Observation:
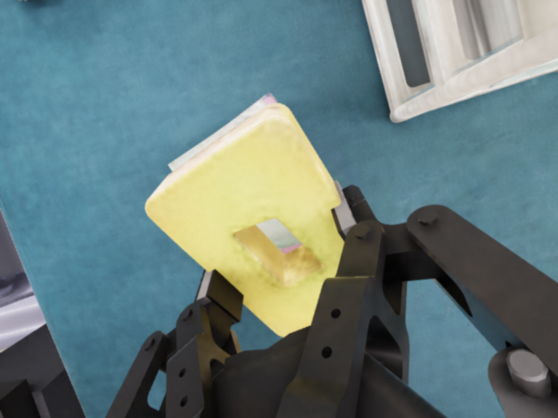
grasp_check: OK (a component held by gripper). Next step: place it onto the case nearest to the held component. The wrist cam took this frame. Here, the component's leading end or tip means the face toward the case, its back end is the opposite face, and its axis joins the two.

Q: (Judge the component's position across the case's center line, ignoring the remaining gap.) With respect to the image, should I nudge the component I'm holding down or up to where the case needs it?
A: up
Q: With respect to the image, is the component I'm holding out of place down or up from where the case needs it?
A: down
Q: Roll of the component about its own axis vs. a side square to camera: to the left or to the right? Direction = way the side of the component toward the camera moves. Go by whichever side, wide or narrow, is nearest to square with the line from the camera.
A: Left
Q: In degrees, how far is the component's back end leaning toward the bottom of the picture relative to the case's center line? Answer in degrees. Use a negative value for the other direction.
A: 23.7
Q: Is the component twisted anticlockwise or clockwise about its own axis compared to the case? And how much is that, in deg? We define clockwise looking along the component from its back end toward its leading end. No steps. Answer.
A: Clockwise, 0.5°
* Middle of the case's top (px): [273, 214]
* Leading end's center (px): [282, 226]
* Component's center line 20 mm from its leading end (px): [282, 251]
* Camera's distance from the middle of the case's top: 17.0 cm
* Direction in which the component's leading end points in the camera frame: [0.00, -0.53, 0.85]
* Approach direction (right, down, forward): [0.02, -0.15, 0.99]
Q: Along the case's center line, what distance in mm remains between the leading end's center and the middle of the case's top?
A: Hard to tell when looking along the axis: roughly 24 to 42 mm. A side view would help.
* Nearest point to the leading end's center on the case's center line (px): [271, 223]
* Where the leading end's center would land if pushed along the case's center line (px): [282, 216]
